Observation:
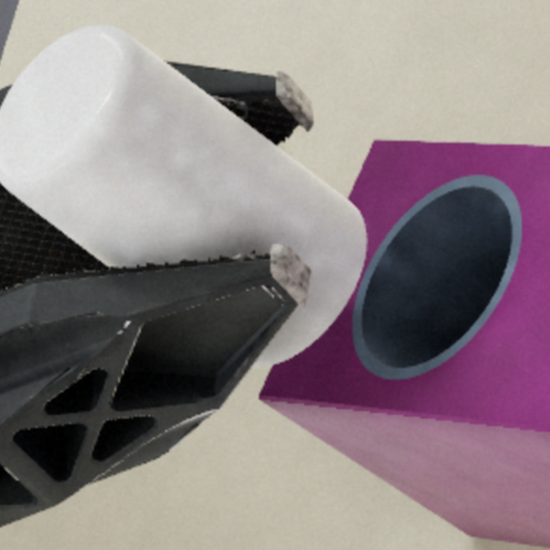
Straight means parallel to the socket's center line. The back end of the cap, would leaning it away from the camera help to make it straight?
Yes

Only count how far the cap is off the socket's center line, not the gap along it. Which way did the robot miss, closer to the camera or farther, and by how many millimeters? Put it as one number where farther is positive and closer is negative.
+0.7 mm

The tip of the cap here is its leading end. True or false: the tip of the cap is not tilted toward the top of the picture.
True

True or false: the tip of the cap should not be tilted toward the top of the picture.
False

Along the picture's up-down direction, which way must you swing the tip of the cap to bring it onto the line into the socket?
Upward

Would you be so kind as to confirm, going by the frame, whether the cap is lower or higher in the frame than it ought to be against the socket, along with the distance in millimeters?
Lower, 10.4 mm

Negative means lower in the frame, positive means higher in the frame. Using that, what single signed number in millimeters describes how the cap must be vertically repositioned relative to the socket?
+10.4 mm
